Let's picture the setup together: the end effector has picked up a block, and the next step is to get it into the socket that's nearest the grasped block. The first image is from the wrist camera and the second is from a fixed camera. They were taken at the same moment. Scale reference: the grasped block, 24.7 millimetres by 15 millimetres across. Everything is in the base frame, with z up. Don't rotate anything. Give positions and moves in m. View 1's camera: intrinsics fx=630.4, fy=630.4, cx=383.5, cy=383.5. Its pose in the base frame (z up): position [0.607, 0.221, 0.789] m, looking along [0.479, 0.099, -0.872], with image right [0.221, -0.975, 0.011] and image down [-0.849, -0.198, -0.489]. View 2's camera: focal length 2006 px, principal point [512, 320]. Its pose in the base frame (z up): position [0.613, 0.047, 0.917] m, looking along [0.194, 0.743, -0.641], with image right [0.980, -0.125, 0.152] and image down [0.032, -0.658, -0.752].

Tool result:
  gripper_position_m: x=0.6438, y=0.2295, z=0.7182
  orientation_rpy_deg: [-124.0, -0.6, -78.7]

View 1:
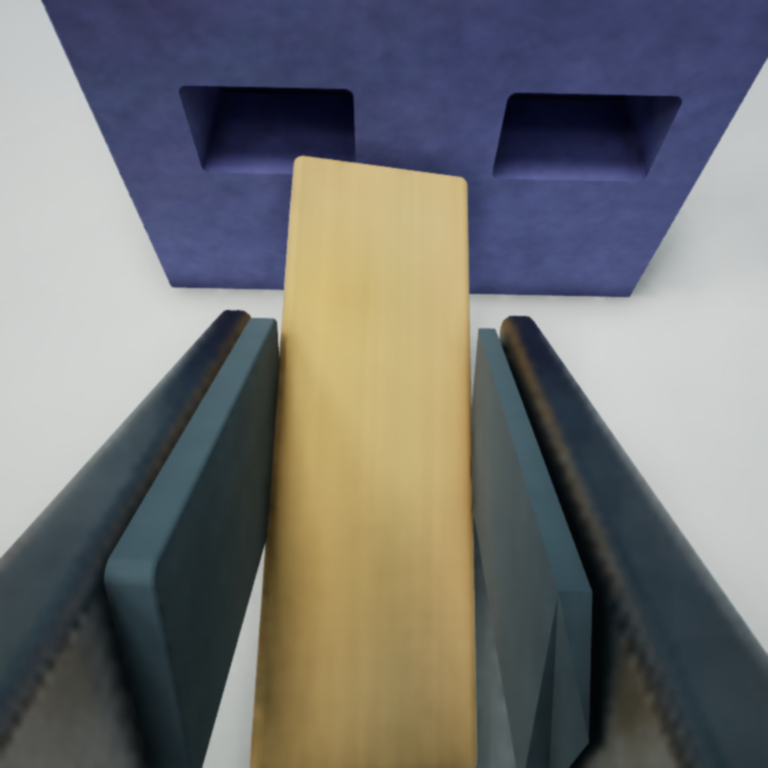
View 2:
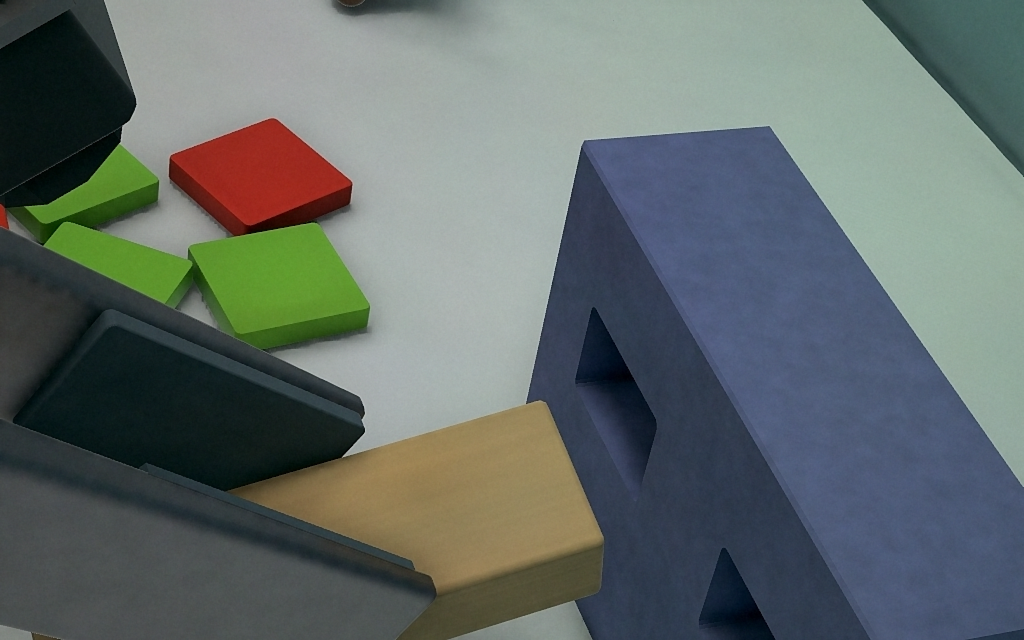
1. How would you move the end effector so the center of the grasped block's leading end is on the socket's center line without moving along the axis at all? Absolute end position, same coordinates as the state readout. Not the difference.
x=0.6404, y=0.2457, z=0.7183
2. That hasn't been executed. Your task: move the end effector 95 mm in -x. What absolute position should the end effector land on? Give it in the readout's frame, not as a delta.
x=0.5488, y=0.2295, z=0.7182
